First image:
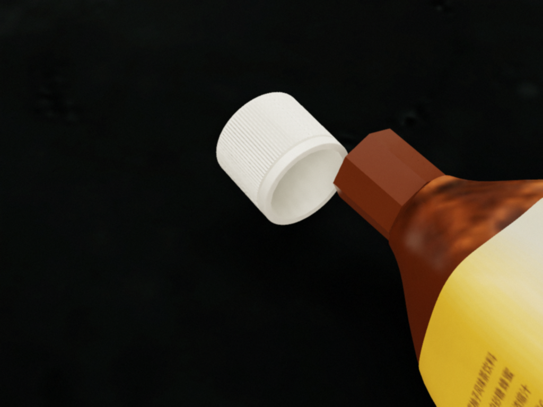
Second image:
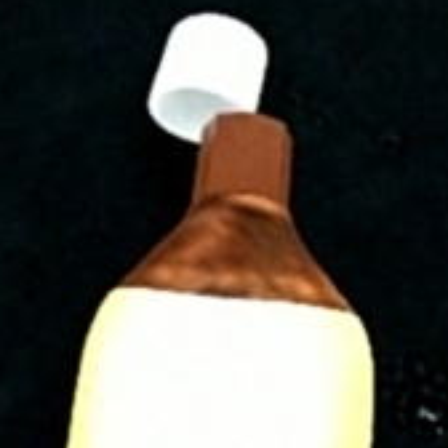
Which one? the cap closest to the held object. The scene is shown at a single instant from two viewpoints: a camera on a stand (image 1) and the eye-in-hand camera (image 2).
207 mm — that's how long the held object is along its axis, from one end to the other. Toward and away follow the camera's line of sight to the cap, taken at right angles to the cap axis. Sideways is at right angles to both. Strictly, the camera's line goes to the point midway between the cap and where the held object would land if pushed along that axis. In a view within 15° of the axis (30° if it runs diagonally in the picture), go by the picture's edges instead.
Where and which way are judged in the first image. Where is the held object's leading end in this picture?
(364,162)
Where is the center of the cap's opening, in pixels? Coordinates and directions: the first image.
(307,184)
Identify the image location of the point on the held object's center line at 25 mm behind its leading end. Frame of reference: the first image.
(428,218)
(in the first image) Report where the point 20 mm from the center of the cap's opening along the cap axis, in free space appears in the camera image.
(351,230)
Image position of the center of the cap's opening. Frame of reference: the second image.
(199,115)
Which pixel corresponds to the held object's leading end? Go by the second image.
(247,134)
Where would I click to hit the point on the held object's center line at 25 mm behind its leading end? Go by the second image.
(238,224)
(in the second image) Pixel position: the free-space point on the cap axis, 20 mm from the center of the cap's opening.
(182,178)
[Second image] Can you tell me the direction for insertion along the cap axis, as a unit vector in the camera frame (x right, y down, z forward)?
[0.16, -0.86, 0.48]
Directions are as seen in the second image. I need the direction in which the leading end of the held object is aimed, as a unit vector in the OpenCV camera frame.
[0.07, -0.90, 0.43]
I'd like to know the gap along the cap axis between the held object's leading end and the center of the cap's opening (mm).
7.0 mm
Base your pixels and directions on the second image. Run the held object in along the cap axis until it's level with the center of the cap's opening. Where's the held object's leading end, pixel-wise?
(252,112)
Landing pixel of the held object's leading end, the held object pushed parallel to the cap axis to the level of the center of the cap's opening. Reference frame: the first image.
(348,147)
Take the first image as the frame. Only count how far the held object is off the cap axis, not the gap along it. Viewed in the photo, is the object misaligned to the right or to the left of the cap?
Right
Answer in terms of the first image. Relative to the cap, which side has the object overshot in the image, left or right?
Right
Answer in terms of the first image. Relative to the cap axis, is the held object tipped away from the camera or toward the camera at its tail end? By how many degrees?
Away, 5 deg
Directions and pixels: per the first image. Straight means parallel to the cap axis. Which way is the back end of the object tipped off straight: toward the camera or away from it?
The back end is tipped away from the camera.
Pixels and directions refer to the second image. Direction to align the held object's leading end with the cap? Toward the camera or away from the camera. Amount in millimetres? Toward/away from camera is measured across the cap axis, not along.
Away, 7.6 mm
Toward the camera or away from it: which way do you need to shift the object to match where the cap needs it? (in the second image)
Away
